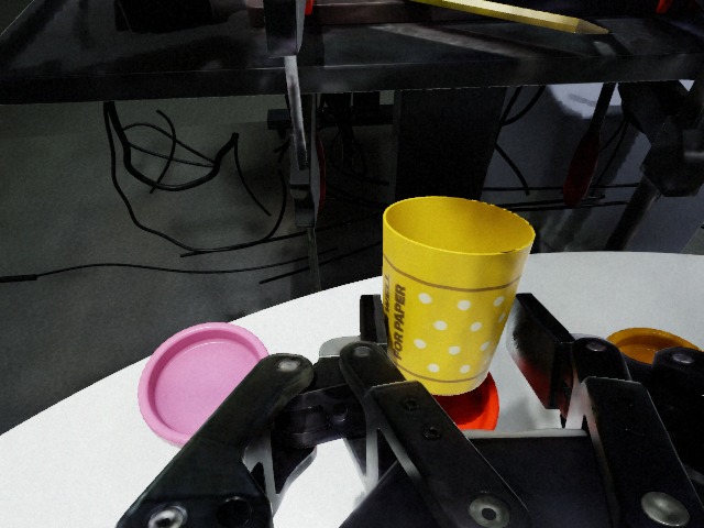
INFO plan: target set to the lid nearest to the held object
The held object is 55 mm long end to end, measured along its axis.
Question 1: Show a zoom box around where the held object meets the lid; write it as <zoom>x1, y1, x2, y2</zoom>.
<zoom>220, 138, 610, 528</zoom>
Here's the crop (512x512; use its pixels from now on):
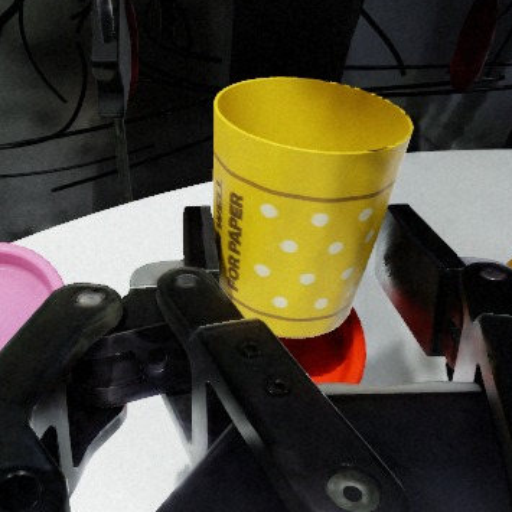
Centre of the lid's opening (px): (274, 335)
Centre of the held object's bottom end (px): (281, 294)
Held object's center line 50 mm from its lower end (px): (308, 130)
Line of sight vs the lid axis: 27°
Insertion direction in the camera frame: [0.02, 0.65, 0.76]
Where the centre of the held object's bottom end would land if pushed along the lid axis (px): (277, 311)
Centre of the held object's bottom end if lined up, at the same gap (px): (278, 318)
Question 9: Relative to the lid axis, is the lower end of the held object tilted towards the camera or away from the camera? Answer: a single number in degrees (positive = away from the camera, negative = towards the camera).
-22
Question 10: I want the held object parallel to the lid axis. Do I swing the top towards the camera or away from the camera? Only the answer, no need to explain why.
Towards
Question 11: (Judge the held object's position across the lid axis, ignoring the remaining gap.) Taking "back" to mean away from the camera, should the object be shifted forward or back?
forward
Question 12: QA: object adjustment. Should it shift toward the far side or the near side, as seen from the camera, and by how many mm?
Near side, 7 mm
